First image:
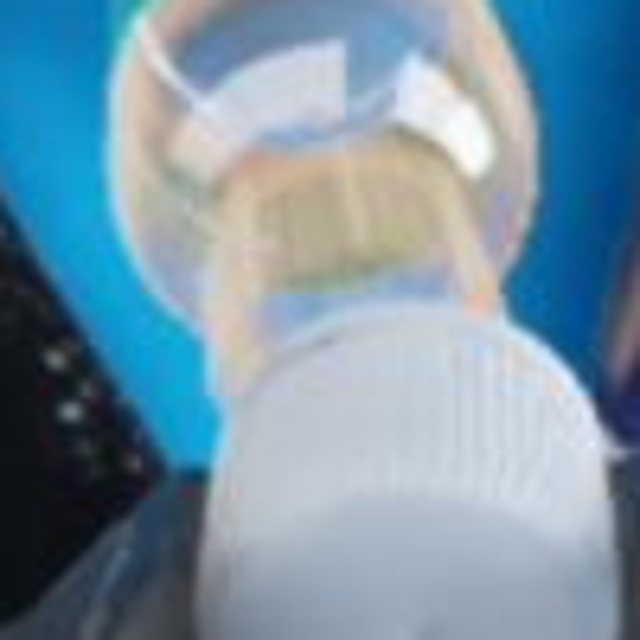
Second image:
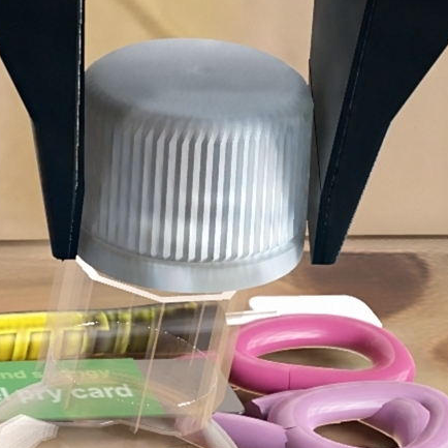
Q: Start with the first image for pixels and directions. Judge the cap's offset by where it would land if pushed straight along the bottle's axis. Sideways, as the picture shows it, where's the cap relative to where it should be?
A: Too far right
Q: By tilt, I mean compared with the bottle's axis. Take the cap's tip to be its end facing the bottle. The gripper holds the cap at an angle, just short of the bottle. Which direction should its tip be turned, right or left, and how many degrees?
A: Left, 8 degrees
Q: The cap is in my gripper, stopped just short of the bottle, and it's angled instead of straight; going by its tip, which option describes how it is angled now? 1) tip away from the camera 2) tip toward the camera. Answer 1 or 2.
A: 1
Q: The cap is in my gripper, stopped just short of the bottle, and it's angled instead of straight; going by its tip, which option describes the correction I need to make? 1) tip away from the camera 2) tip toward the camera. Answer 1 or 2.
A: 2
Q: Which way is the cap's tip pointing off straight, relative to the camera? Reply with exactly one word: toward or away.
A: away
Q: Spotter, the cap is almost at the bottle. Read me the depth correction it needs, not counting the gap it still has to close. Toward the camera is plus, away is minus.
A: +5.5 mm
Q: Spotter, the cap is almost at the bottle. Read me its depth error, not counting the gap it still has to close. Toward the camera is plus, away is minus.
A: -5.5 mm
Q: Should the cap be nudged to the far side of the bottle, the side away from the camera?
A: No
